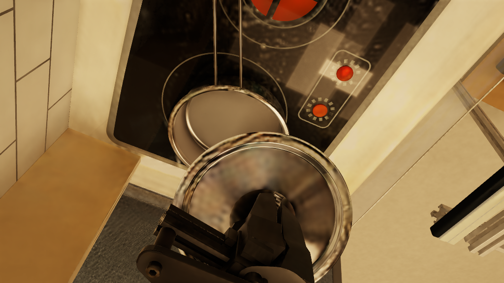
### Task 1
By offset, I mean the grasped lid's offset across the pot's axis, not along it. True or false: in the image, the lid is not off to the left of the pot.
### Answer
True
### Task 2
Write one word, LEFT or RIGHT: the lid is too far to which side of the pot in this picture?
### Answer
RIGHT
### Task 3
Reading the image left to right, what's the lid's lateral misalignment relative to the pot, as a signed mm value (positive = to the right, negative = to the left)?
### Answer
+32.3 mm
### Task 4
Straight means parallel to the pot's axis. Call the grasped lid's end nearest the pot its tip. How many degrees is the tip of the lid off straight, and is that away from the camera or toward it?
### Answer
26°, away from the camera
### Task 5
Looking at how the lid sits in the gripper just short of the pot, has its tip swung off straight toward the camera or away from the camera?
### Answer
Its tip has swung 26° away from the camera.
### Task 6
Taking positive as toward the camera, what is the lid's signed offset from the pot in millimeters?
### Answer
+20.9 mm
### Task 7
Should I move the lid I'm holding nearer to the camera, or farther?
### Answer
I should move it farther.
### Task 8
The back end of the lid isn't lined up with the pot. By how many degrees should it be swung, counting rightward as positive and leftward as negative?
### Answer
-3°
